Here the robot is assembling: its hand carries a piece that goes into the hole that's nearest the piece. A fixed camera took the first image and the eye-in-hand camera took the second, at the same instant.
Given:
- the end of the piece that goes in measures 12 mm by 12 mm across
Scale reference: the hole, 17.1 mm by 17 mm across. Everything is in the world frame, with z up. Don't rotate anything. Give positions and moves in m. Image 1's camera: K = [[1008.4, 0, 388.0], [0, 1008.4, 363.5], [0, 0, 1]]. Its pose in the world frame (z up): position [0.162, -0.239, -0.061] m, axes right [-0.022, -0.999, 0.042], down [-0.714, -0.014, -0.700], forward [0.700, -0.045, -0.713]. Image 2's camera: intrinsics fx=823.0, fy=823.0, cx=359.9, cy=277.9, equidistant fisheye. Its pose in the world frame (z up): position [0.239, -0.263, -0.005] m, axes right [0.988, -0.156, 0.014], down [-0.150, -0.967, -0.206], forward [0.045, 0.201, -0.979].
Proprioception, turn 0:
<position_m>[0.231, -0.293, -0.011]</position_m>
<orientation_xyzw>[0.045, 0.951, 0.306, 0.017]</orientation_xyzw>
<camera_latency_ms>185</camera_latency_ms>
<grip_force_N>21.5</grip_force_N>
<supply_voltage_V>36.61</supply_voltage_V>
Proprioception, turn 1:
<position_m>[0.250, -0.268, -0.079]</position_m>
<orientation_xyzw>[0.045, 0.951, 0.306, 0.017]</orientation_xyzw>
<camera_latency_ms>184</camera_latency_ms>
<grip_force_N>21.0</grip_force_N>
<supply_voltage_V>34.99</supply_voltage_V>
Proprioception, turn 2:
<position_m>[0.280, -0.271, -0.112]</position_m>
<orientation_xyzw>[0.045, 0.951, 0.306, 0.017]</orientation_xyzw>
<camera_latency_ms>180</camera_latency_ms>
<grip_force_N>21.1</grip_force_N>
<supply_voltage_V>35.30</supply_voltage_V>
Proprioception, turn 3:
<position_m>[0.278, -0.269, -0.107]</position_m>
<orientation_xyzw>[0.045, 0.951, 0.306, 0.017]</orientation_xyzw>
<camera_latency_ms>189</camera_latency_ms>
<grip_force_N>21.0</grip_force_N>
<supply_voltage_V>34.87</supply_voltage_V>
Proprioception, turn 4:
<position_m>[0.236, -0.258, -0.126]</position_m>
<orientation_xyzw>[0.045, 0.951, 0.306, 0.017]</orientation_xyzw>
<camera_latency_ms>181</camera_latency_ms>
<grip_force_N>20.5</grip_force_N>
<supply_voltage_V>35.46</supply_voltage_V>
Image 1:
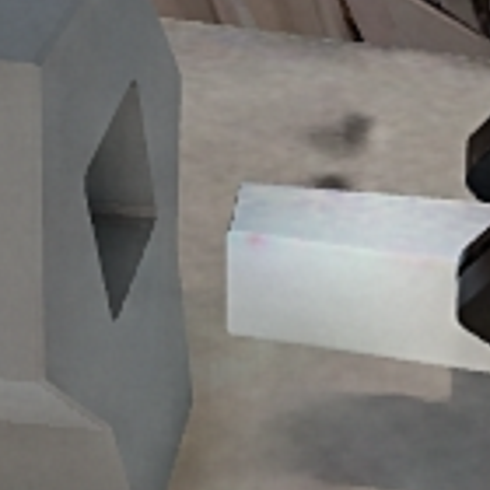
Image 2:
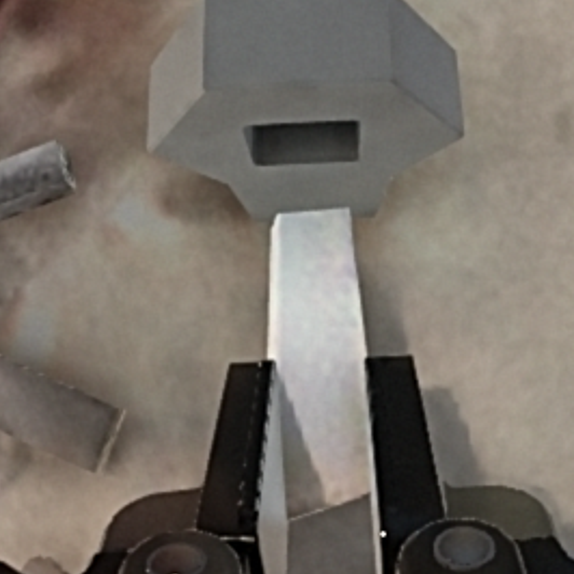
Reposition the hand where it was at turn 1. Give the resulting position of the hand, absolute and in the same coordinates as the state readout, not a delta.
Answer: [0.250, -0.268, -0.079]

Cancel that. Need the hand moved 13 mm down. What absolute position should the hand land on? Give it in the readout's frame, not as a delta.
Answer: [0.236, -0.258, -0.139]

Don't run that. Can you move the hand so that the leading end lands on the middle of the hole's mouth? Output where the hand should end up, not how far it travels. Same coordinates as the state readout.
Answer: [0.237, -0.249, -0.120]

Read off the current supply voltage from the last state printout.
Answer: 35.46 V
